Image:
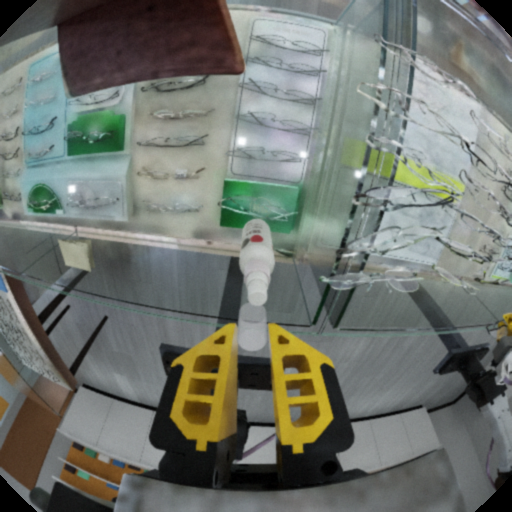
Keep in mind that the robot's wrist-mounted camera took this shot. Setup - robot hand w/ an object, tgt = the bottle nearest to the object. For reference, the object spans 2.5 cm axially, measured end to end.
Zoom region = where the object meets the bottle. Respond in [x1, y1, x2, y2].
[200, 240, 300, 340]
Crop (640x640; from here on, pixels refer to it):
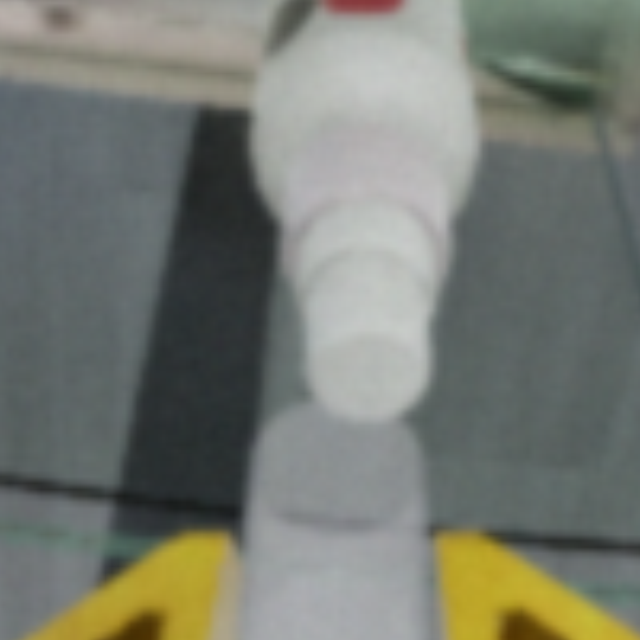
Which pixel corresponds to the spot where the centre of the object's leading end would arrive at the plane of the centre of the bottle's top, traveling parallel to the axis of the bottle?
[340, 389]
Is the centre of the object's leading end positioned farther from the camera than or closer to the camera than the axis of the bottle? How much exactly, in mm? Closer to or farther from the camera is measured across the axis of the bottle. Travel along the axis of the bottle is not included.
1.6 mm farther
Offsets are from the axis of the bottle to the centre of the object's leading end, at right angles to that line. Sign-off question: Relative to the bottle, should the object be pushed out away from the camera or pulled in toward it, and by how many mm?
In toward the camera, 1.6 mm
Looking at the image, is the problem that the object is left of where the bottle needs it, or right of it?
It's left of it.
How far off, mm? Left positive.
2.7 mm
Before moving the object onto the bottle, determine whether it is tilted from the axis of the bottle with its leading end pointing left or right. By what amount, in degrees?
0 degrees
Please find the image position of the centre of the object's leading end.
[337, 469]
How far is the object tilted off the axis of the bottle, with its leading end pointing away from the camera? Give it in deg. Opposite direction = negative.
+6
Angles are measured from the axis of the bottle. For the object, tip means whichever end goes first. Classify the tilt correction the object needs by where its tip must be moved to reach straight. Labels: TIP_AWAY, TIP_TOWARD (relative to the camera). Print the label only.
TIP_TOWARD
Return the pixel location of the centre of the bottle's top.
[367, 378]
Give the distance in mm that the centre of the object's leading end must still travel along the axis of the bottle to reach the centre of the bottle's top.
11.9 mm
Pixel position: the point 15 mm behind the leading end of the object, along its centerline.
[334, 572]
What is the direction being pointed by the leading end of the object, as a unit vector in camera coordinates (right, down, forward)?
[0.01, -0.38, 0.92]
